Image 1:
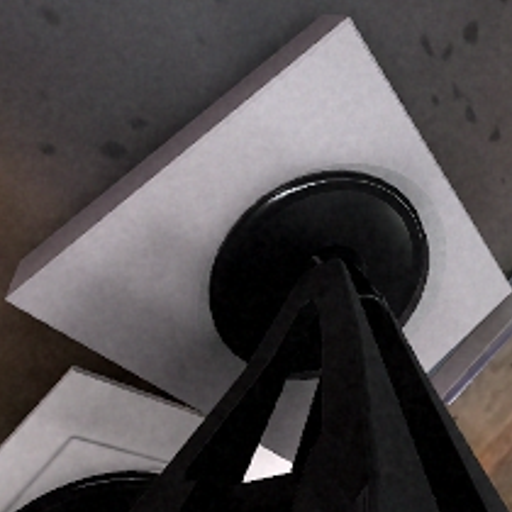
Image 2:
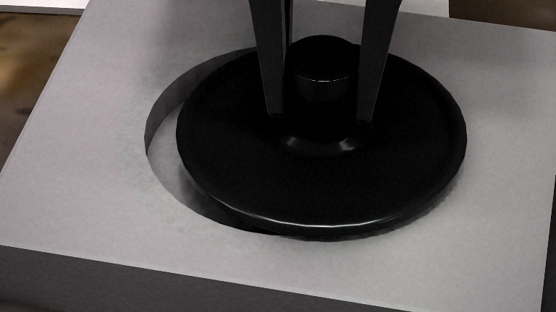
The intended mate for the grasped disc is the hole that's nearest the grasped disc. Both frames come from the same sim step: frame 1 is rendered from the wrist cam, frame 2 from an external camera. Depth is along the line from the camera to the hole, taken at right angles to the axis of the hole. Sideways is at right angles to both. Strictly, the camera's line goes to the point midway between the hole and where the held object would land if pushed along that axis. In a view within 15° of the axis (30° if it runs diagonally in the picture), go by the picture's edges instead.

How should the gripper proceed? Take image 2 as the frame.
Shift the grasped disc 8 mm to the left and 2 mm away from the viewer. Then push it straight in.
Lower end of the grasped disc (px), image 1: (325, 275)
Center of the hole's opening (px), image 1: (336, 289)
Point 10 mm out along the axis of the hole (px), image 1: (348, 305)
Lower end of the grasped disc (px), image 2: (321, 137)
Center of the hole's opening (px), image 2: (289, 133)
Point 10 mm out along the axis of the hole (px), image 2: (290, 104)
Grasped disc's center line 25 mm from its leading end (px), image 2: (322, 62)
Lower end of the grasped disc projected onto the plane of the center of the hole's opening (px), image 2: (320, 139)
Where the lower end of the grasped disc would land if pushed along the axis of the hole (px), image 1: (324, 274)

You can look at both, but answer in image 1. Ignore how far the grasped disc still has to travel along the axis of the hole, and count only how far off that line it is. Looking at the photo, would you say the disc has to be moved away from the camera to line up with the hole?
Yes
